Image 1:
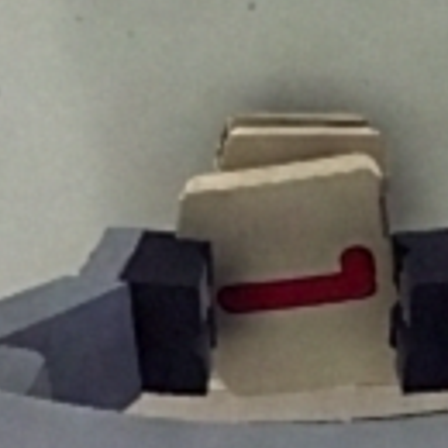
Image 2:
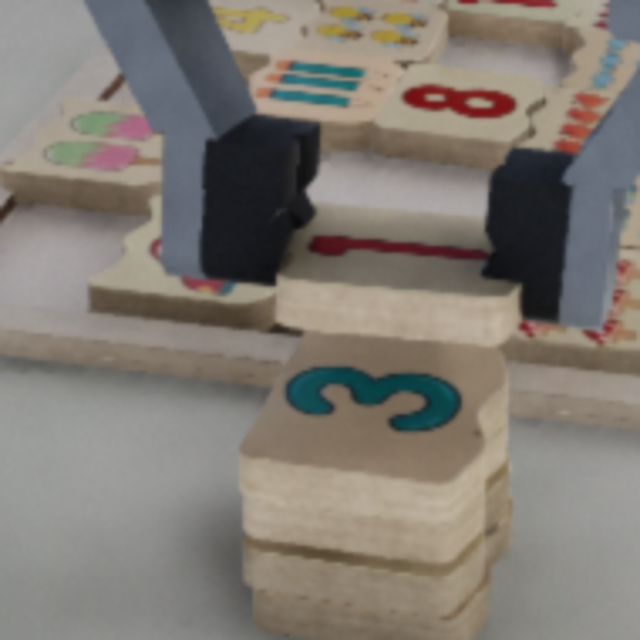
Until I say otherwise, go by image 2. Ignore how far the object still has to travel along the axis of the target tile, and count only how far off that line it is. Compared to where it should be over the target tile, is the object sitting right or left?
right
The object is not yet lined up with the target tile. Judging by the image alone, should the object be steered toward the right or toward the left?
Toward the left
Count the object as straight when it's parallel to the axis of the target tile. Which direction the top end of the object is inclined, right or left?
It is inclined to the right.
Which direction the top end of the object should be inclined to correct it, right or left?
It should be inclined to the left.
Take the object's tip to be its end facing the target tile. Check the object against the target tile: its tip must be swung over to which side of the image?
Right
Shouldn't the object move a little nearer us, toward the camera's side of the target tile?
Yes
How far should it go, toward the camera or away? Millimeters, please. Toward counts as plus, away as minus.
+1 mm
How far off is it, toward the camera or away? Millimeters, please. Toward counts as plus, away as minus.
-1 mm
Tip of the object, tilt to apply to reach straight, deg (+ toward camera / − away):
-10°
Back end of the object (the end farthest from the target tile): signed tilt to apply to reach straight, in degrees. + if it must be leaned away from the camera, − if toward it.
-10°
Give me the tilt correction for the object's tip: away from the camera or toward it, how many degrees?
Away from the camera, 10°
